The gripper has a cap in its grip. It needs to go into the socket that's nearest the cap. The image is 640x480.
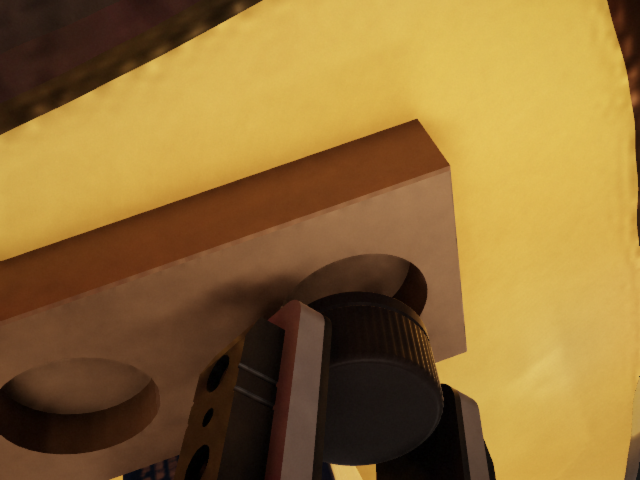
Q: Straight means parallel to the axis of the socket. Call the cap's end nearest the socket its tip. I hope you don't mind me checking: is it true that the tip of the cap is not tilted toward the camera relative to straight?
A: Yes
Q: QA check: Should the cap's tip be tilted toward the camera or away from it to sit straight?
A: The tip should be tilted 10° toward the camera.
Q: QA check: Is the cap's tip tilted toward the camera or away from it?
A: The tip is tilted 10° away from the camera.
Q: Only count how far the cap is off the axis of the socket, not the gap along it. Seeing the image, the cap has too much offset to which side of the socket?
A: The left
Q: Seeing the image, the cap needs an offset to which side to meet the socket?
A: The right
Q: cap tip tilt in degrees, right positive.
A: 10
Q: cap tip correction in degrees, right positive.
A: -10
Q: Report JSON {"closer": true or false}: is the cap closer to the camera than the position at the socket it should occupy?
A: {"closer": false}
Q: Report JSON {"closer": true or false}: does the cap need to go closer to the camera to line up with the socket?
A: {"closer": true}
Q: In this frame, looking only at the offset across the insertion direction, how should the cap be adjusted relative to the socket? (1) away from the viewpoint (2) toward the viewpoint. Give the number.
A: 2
